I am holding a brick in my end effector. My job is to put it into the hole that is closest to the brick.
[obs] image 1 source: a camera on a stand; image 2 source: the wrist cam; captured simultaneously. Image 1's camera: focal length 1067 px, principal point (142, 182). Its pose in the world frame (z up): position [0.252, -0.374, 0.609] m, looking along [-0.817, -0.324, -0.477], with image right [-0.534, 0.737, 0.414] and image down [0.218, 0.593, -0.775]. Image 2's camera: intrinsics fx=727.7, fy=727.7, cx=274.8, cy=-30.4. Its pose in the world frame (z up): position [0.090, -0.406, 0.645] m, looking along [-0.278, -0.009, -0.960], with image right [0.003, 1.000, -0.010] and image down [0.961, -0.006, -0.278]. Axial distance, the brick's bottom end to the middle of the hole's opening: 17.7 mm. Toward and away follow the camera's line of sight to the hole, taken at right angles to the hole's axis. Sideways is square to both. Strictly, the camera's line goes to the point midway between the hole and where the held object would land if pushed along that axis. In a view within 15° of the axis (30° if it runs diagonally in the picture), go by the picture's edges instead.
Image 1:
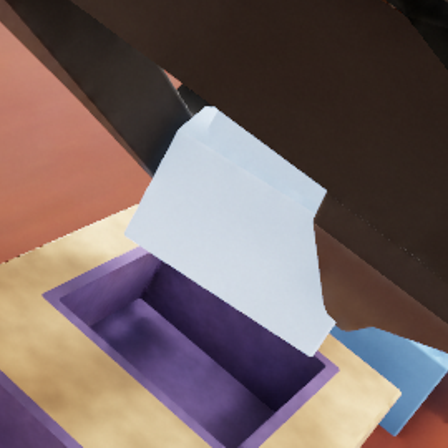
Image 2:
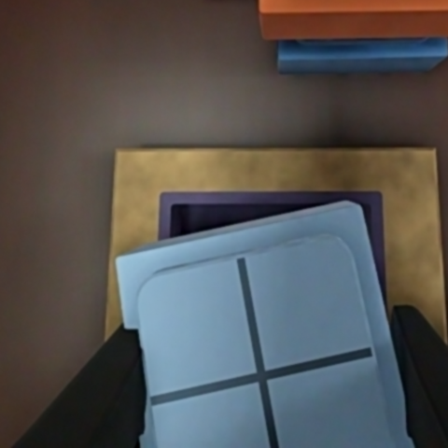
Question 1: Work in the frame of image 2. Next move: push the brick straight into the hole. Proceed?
No. Turn the brick 11° clockwise, as seen from its tail end. Then slide it straight in.
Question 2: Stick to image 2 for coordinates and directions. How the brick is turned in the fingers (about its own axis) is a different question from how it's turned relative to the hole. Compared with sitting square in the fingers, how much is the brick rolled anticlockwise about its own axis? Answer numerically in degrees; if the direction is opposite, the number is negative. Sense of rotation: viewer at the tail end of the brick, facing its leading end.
+12
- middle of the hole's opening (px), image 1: (198, 334)
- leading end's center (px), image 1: (247, 252)
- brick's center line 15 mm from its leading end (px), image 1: (293, 176)
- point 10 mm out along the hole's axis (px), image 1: (226, 289)
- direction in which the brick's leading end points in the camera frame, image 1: [-0.41, 0.78, 0.47]
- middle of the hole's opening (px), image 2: (270, 311)
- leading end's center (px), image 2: (267, 333)
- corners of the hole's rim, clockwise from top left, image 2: (171, 203), (370, 203), (379, 429), (163, 429)
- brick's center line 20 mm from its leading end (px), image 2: (262, 367)
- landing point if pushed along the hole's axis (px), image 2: (269, 312)
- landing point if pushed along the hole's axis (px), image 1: (197, 333)
